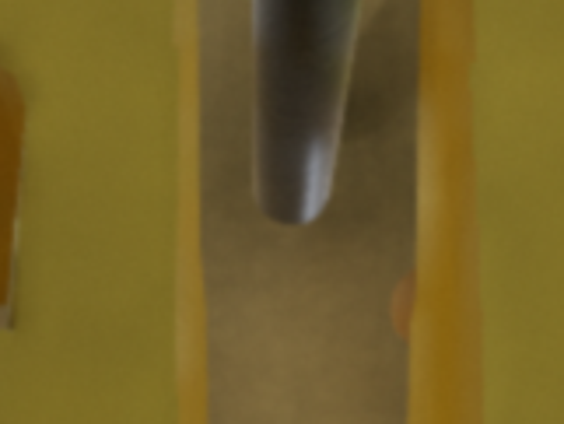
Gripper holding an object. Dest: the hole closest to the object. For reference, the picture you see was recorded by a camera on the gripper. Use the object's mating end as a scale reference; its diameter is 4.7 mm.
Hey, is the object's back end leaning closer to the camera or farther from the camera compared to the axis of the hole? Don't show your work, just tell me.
Closer
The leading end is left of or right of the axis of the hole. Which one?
Left
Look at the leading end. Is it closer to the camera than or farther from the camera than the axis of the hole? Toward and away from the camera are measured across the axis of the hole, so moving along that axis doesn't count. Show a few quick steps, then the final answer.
Leading end at (290, 192), hole at (438, 307)
Gap along the axis ≈ 2.3 mm
Pushed straight in, it lands at (295, 204)
Its miss has a component of 145.3 px farther from the camera
Scale that way ≈ 16.97 px/mm
Offset = 145.3 / 16.97 = 8.6 mm
Answer: Farther
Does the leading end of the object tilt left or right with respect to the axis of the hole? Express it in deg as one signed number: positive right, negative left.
-8
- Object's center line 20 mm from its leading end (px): (299, 80)
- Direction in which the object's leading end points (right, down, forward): [-0.03, 0.41, 0.91]
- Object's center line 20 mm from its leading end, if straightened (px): (240, 69)
